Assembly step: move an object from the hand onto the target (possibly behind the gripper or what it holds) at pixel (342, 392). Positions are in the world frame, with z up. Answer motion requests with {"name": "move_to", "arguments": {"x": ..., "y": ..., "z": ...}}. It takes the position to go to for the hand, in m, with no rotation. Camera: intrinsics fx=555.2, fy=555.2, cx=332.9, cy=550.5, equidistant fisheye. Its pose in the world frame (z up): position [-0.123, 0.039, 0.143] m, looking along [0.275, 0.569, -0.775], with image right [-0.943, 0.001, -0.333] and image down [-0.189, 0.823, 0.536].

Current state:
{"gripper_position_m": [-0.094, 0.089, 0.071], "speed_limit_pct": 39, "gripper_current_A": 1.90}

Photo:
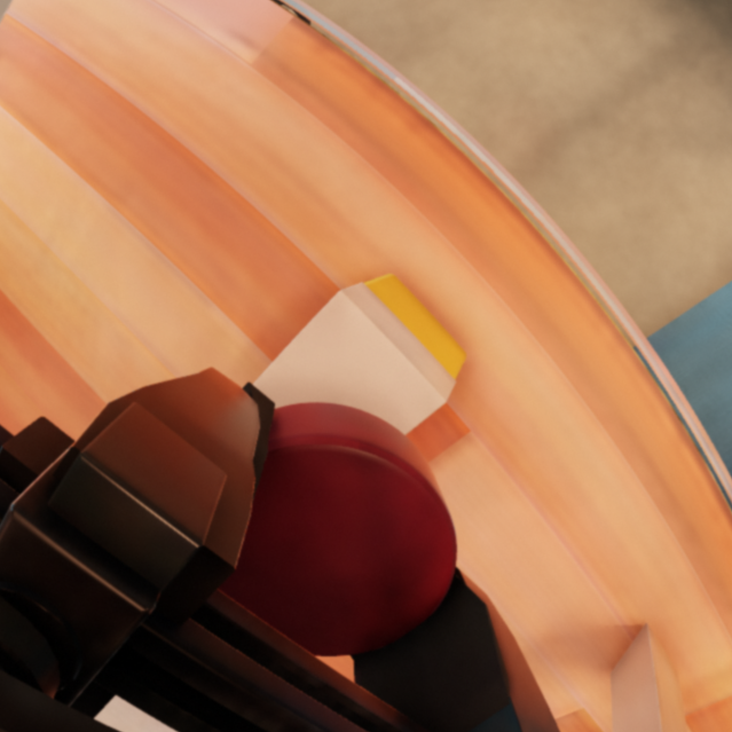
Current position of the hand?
[-0.094, 0.089, 0.071]

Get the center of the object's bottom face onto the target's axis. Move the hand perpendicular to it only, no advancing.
{"name": "move_to", "arguments": {"x": -0.090, "y": 0.075, "z": 0.071}}

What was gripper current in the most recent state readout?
1.90 A

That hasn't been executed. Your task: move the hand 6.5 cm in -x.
{"name": "move_to", "arguments": {"x": -0.159, "y": 0.089, "z": 0.071}}
